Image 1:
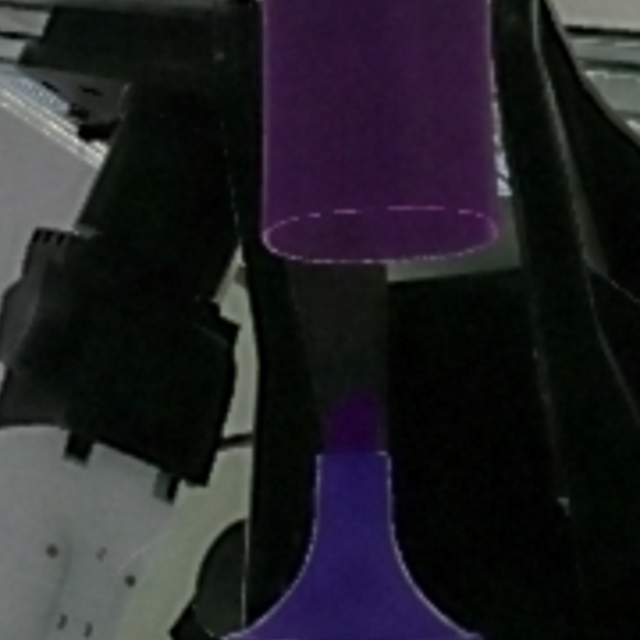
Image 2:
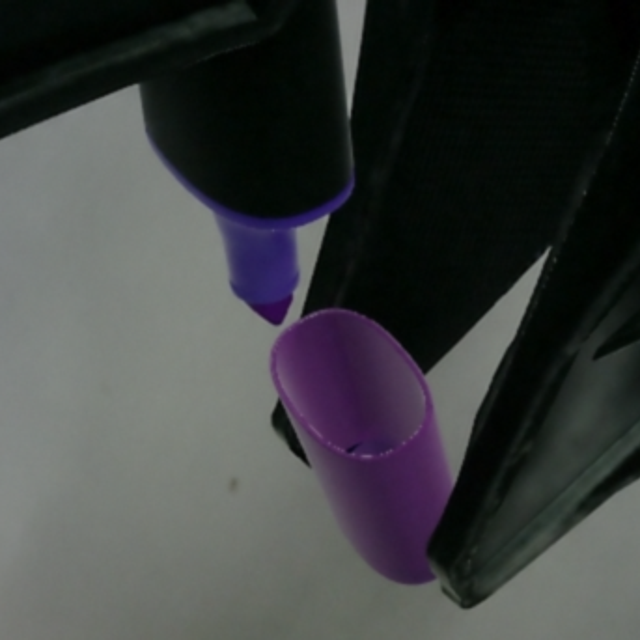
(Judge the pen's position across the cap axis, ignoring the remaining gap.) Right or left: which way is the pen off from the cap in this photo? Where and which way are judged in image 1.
It's off to the left.
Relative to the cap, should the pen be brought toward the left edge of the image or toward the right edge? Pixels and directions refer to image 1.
It should be brought toward the right edge.
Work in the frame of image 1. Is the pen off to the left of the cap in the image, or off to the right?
It's off to the left.
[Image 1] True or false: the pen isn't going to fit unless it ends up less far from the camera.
False
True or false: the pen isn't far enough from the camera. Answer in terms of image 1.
True
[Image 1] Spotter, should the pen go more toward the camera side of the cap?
No
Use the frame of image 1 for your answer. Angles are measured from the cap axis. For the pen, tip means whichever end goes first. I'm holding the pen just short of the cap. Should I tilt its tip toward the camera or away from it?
Away from the camera.
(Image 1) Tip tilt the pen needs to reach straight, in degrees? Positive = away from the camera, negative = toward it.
+10°
